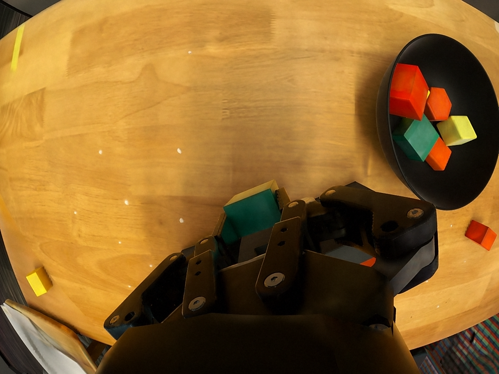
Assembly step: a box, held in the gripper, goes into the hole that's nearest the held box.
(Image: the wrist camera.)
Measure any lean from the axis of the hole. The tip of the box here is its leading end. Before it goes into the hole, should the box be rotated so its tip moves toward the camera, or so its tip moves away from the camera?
It should be rotated so its tip moves away from the camera.
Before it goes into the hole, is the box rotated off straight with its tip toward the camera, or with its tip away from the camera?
It's rotated with its tip toward the camera.
